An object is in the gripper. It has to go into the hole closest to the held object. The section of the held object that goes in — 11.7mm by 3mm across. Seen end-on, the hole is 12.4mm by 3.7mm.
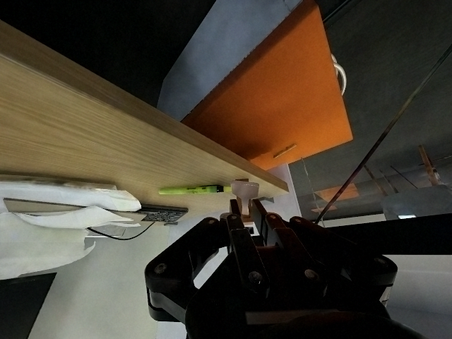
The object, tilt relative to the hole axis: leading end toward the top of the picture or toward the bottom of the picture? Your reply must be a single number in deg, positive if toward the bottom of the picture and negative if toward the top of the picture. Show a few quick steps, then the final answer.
Leading end at [245, 213]
50 mm back along its center line: [245, 207]
If it were straight, that would be at [244, 207]
The difference has a component of 0.9 px toward the bottom of the picture
At about 0.75 px/mm, that's 0.9 / 0.75 = 1.2 mm
Its rear end leans asin(1.2 / 50) = 1° that way, so its leading end points toward the top of the picture
Final answer: -1
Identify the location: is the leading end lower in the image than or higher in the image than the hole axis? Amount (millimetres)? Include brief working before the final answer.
Leading end at [245, 213], hole at [246, 217]
Gap along the axis ≈ 8.0 mm
Pushed straight in, it lands at [245, 214]
Its miss has a component of 2.4 px toward the top of the picture
Scale that way ≈ 0.61 px/mm
Offset = 2.4 / 0.61 = 3.9 mm
Final answer: higher, 3.9 mm
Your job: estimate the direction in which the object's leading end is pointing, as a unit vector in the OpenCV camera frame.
[0.12, 0.43, 0.89]
